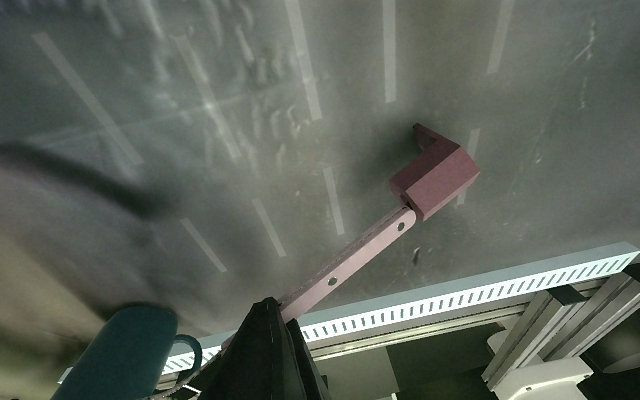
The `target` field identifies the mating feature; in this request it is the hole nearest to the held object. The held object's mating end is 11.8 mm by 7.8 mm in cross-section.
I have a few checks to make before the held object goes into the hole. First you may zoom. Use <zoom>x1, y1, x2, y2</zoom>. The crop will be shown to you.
<zoom>360, 140, 480, 260</zoom>
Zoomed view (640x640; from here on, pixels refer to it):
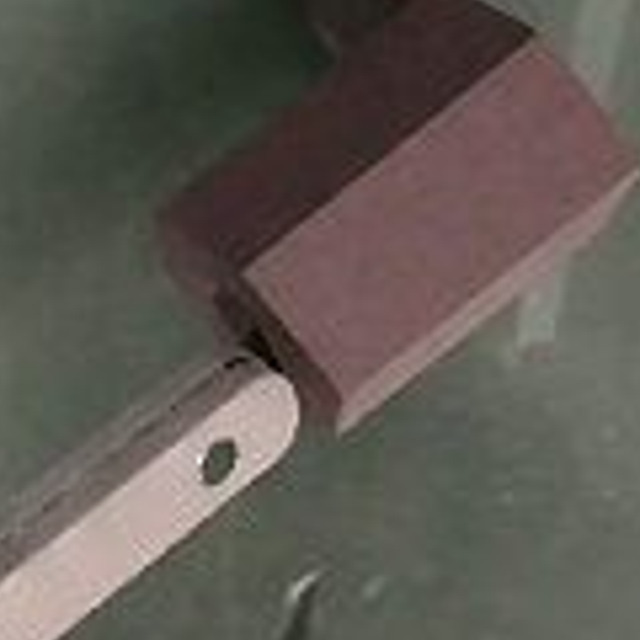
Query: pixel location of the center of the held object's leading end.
[270, 381]
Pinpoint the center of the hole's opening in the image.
[242, 326]
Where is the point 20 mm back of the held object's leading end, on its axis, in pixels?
[125, 496]
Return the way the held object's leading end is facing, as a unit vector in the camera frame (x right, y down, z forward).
[0.80, -0.57, 0.17]
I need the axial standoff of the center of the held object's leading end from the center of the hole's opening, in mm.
3.5
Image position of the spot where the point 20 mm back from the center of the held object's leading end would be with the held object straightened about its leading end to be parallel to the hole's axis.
[118, 502]
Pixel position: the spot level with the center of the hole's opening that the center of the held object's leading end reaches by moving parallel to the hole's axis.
[297, 360]
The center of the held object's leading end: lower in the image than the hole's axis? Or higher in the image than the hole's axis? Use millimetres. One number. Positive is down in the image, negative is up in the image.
6.2
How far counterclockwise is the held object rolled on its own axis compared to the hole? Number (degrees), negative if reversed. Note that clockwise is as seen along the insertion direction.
-2
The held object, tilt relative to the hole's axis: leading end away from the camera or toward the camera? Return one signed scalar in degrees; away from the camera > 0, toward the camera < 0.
15
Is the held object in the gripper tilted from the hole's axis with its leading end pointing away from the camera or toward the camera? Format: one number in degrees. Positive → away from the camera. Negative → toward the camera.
15
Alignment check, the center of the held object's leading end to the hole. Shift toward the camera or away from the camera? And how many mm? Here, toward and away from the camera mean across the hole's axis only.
Hard to tell from this view: somewhere between 1.0 mm away and 12.0 mm away. A closer look or another angle would help.
